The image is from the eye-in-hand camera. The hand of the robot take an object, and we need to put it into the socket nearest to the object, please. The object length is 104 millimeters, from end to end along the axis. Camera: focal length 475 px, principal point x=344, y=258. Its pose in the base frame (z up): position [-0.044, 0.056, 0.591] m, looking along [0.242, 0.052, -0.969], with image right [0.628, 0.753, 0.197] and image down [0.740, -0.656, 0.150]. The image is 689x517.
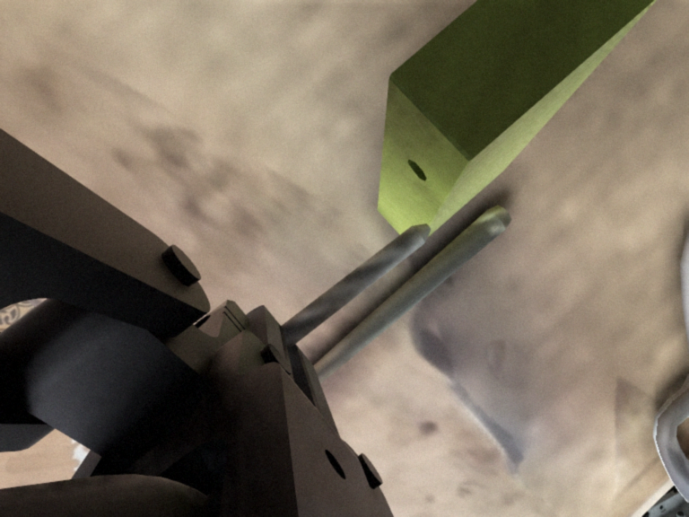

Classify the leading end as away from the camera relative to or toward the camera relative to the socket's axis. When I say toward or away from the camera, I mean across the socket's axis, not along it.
away
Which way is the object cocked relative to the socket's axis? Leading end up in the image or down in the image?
down
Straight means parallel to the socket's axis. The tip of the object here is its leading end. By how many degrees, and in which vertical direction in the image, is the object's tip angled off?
3.6° down
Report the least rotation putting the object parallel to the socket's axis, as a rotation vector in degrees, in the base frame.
[0, 0, 4]
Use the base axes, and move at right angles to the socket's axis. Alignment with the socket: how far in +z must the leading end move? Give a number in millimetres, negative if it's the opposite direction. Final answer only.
2.8
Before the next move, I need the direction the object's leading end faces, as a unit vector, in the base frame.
[0.06, 1.00, 0.01]
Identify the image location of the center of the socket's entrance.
x=417, y=170
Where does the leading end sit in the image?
x=428, y=226
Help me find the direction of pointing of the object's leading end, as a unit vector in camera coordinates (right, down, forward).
[0.79, -0.61, 0.06]
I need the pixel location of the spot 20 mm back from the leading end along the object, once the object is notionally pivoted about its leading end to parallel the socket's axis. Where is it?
x=362, y=284
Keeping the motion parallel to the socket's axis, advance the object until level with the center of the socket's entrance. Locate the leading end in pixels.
x=444, y=212
